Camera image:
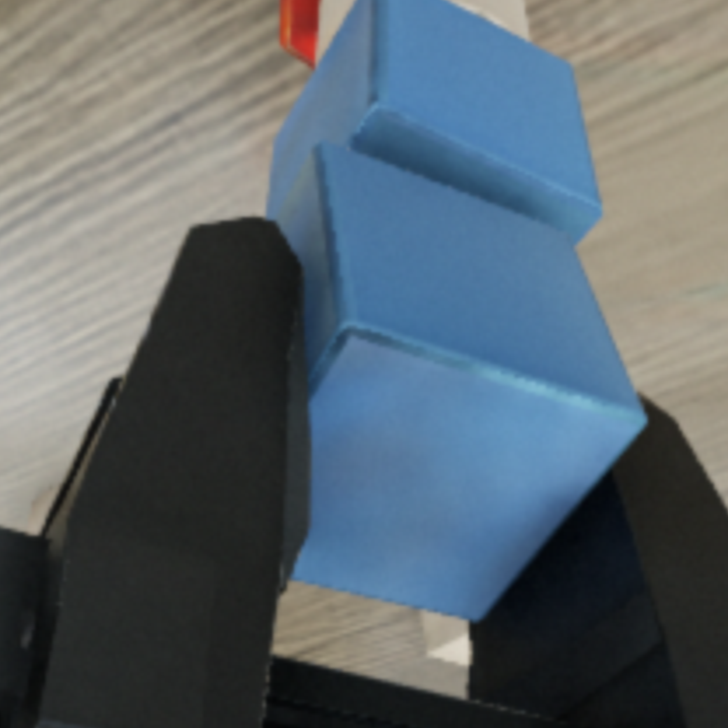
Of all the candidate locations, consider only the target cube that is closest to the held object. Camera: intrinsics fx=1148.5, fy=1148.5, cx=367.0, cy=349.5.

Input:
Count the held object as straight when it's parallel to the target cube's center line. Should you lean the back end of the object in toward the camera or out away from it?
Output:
away
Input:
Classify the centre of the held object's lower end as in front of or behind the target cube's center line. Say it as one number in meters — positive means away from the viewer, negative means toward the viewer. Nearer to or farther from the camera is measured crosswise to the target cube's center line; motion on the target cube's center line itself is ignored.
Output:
0.0004
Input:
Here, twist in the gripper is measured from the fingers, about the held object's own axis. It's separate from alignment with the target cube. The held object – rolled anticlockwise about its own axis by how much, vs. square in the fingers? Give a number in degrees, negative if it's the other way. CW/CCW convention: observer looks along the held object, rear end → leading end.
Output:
0.1
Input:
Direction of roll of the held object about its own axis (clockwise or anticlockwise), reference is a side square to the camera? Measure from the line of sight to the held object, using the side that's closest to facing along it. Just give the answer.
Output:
Clockwise
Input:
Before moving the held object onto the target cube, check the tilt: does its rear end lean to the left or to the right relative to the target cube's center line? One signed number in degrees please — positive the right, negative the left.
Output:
6.9
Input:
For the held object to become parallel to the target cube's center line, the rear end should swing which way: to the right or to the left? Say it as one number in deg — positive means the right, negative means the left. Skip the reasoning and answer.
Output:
-6.9
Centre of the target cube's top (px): x=424, y=255
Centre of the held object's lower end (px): x=383, y=295
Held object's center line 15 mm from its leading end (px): x=402, y=388
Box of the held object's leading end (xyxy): [200, 131, 575, 426]
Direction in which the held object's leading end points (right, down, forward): [-0.11, -0.64, 0.76]
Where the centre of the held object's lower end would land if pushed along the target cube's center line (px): x=383, y=259
